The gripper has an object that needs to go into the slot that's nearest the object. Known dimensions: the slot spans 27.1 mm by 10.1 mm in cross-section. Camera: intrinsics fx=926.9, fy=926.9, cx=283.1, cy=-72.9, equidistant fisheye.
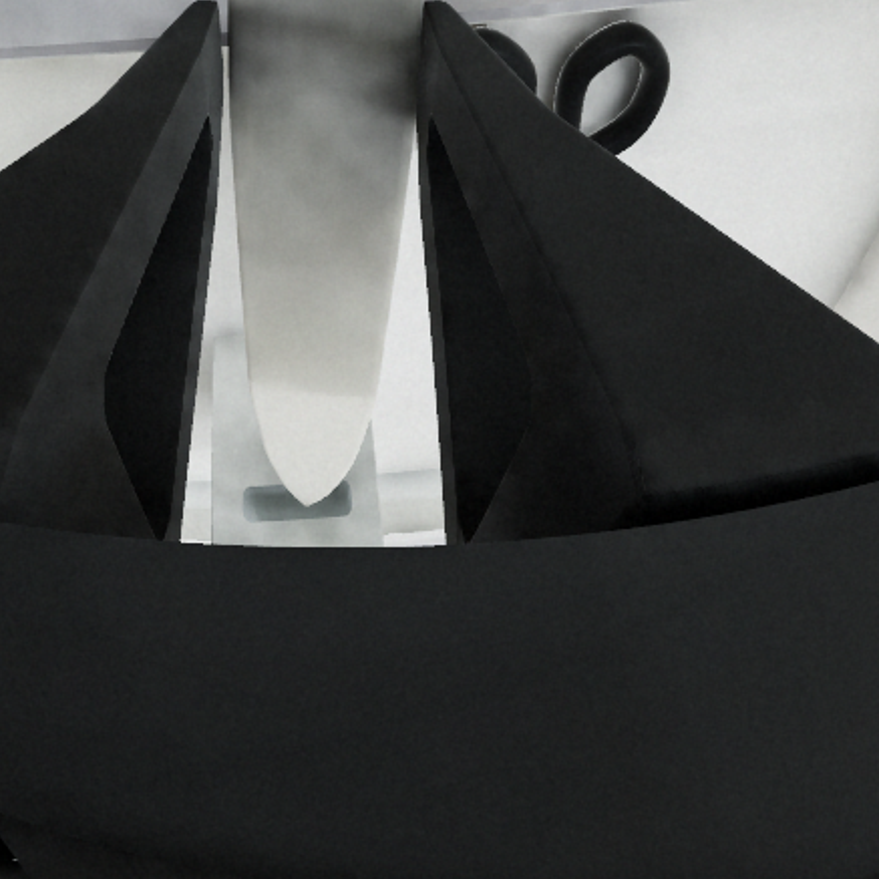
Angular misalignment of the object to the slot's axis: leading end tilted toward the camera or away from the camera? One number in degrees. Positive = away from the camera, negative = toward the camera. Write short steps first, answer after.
Leading end at [307, 500]
50 mm back along its center line: [312, 414]
If it were straight, that would be at [288, 419]
The difference has a component of 0.2 px toward the camera
At about 4.26 px/mm, that's 0.2 / 4.26 = 0.0 mm
Its back end leans asin(0.0 / 50) = 0° that way
=> 0
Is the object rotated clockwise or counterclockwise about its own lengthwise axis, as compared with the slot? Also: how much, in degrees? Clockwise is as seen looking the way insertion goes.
clockwise, 14°
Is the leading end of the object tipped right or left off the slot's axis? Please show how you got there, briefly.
Leading end at [307, 500]
50 mm back along its center line: [312, 414]
If it were straight, that would be at [288, 419]
The difference has a component of 24.4 px right
At about 4.92 px/mm, that's 24.4 / 4.92 = 5.0 mm
Its back end leans asin(5.0 / 50) = 6° that way, so its leading end points left
=> left
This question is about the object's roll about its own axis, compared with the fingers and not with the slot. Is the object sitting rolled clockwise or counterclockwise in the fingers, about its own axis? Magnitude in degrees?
clockwise, 10°
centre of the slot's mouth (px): [296, 501]
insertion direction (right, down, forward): [0.10, 0.82, 0.56]
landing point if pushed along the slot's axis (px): [307, 500]
